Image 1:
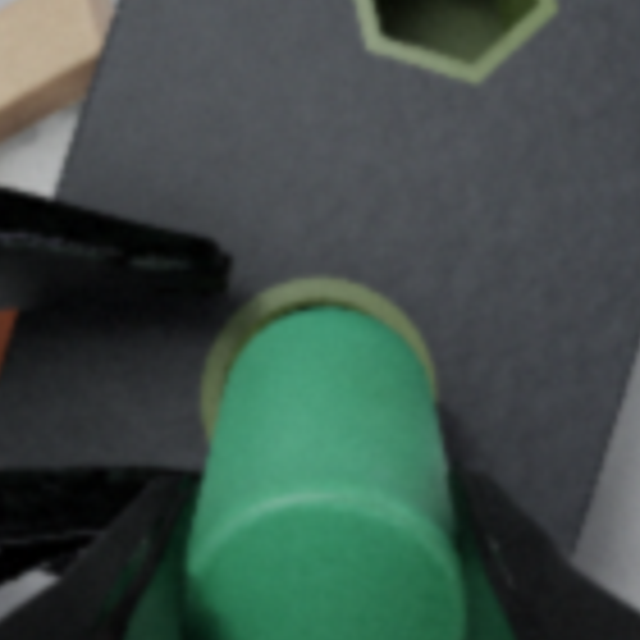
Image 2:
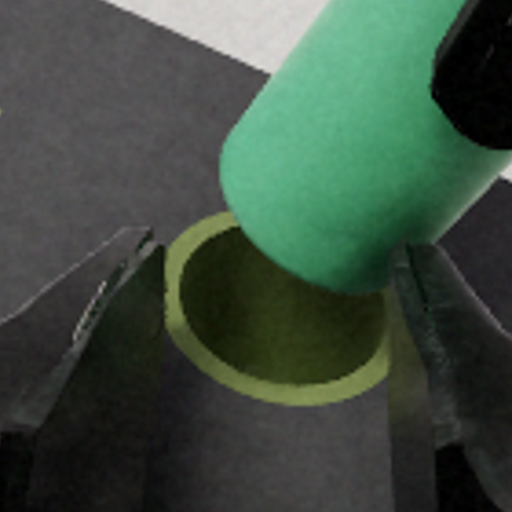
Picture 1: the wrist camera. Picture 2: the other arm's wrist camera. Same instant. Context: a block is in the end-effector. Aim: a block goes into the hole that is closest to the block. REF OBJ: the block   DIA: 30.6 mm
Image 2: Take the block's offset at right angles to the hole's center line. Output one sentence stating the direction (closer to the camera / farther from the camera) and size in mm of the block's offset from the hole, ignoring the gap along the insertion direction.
The block is 2 mm farther from the camera.
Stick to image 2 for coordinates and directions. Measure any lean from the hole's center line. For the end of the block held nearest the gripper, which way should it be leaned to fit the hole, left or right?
left
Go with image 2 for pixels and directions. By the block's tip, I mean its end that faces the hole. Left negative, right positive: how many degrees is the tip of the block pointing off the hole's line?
-18°
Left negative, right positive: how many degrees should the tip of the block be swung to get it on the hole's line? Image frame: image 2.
18°
